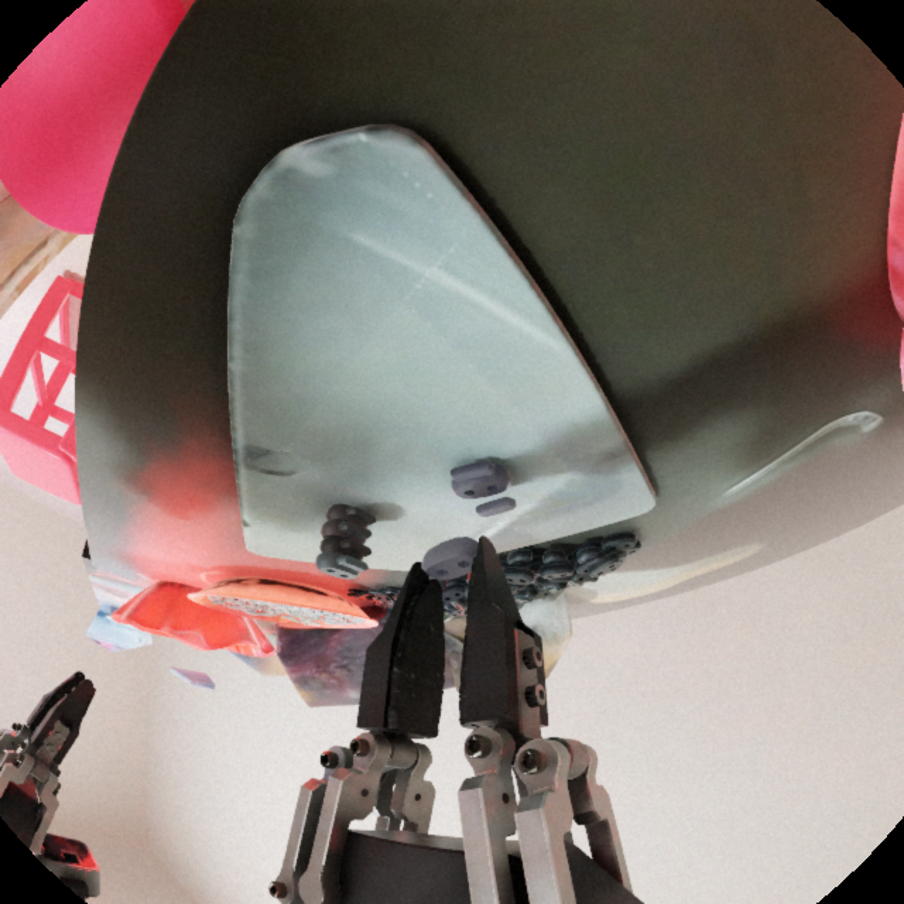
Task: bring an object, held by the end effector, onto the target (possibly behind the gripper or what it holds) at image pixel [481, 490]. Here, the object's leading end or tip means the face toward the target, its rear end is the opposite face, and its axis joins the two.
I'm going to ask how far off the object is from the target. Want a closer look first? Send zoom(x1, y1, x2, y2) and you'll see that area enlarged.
zoom(360, 380, 580, 600)
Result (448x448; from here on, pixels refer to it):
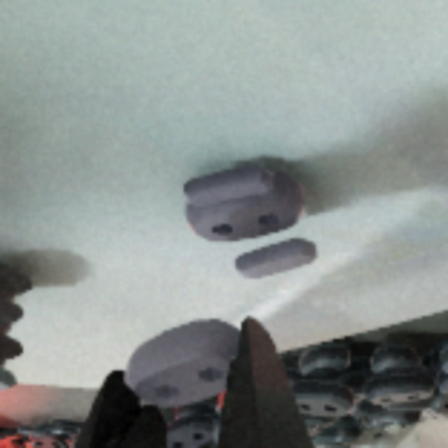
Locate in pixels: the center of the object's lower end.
[188, 346]
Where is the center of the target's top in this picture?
[245, 224]
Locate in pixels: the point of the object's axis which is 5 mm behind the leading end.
[188, 371]
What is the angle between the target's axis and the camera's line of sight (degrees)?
63 deg
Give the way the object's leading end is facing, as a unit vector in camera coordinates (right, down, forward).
[0.00, -0.69, 0.72]
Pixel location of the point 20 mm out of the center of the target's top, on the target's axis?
[250, 329]
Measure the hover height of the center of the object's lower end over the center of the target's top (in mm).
23.0 mm
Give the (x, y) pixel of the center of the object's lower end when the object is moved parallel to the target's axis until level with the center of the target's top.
[186, 222]
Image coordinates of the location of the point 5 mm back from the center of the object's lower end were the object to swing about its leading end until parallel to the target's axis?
[188, 374]
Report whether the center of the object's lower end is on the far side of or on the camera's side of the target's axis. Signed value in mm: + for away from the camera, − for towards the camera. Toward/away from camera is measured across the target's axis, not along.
-1.5
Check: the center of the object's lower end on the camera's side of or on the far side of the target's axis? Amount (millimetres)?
Camera's side, 1.5 mm
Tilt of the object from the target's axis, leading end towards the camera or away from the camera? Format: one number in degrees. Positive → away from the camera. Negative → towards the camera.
14
